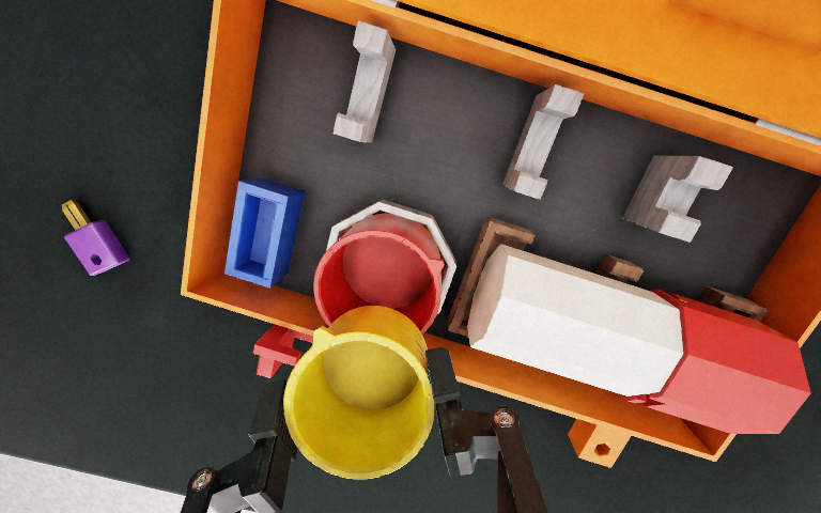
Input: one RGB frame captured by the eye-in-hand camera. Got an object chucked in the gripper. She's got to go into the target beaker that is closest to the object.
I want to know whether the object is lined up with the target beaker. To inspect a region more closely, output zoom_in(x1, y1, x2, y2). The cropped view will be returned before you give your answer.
zoom_in(150, 133, 530, 513)
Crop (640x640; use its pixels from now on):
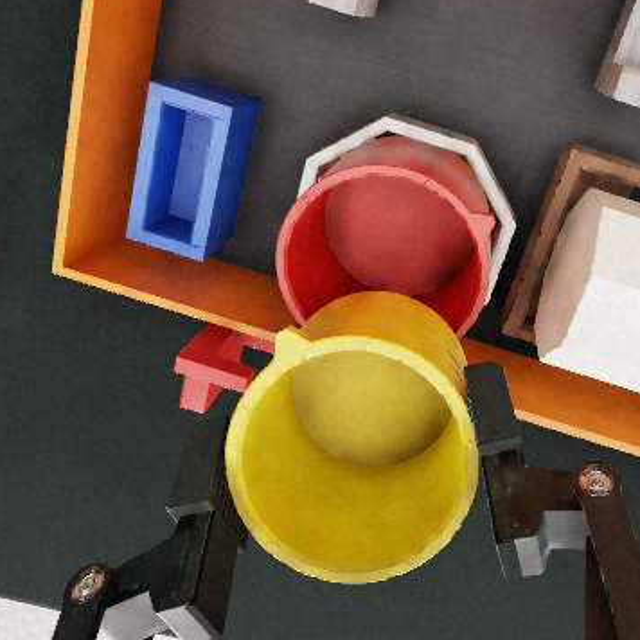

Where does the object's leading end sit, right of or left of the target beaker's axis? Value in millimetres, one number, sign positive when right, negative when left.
8.8

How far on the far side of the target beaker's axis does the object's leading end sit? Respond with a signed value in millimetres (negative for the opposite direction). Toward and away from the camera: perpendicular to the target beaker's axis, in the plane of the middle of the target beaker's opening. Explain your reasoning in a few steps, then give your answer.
Leading end at [376, 381], target beaker at [381, 270]
Gap along the axis ≈ 7.4 mm
Pushed straight in, it lands at [381, 366]
Its miss has a component of 90.1 px away from the camera
Scale that way ≈ 3.37 px/mm
Offset = 90.1 / 3.37 = 26.7 mm
So: 26.7

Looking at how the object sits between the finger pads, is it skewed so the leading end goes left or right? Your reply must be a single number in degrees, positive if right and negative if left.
0

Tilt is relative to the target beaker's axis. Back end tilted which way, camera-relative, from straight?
Toward the camera.

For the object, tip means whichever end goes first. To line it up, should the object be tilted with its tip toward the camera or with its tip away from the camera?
Tilt it 14° with its tip toward the camera.

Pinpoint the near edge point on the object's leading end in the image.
[408, 296]

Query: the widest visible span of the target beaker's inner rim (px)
198 px

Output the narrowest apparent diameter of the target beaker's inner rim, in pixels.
180 px

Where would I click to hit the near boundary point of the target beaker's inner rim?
[413, 180]

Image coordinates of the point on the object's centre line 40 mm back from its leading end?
[354, 454]

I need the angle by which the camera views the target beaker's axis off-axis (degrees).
25°
